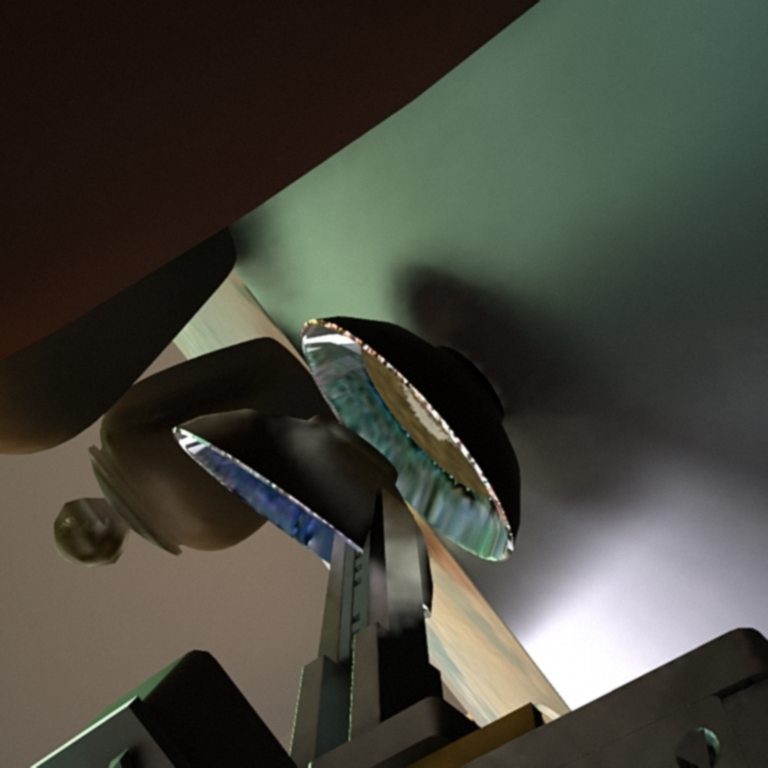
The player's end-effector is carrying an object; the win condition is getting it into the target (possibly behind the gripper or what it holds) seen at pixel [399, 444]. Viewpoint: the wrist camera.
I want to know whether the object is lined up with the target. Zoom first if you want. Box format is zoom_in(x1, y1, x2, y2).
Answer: zoom_in(140, 110, 600, 570)
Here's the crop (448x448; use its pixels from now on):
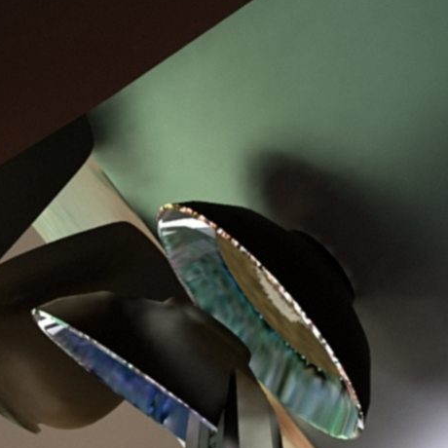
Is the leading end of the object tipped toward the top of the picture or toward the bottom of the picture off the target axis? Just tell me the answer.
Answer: Up
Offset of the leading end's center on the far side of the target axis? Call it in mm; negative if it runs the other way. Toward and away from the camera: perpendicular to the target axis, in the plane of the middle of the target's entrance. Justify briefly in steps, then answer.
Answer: Leading end at (210, 328), target at (252, 326)
Gap along the axis ≈ 9.0 mm
Pushed straight in, it lands at (233, 308)
Its miss has a component of 3.3 px further from the camera
Scale that way ≈ 0.87 px/mm
Offset = 3.3 / 0.87 = 3.8 mm
Answer: 3.8
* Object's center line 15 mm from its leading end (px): (179, 370)
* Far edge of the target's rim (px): (227, 344)
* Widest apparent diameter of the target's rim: 287 px
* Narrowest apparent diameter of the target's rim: 73 px
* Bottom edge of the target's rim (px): (345, 435)
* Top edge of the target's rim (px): (161, 218)
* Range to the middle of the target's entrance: 21.7 cm
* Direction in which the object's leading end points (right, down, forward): [0.56, -0.77, 0.30]
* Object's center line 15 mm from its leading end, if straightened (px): (170, 361)
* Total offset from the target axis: 8.3 mm
